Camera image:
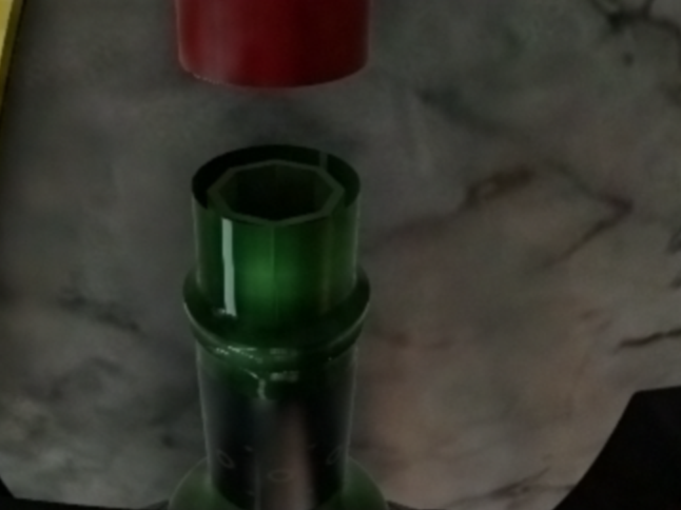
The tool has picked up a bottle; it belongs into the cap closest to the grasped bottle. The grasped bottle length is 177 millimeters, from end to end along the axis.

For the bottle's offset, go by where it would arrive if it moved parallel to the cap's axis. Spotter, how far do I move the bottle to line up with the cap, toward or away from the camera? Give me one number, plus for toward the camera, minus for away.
-2 mm

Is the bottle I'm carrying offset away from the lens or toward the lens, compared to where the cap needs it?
It's offset toward the lens.
